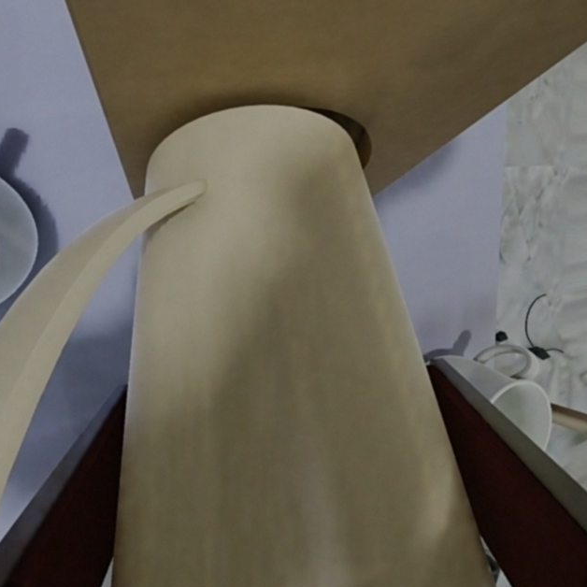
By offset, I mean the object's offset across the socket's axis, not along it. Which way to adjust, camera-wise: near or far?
Far.
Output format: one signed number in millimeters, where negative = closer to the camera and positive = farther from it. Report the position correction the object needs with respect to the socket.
10
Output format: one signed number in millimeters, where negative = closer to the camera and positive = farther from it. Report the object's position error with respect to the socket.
-10
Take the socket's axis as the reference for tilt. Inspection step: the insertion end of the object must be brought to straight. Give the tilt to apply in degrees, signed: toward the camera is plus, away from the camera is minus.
2°
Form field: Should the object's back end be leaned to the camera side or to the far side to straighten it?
The back end should be leaned 2° to the far side.
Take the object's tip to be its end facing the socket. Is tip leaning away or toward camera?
away
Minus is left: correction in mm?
7 mm
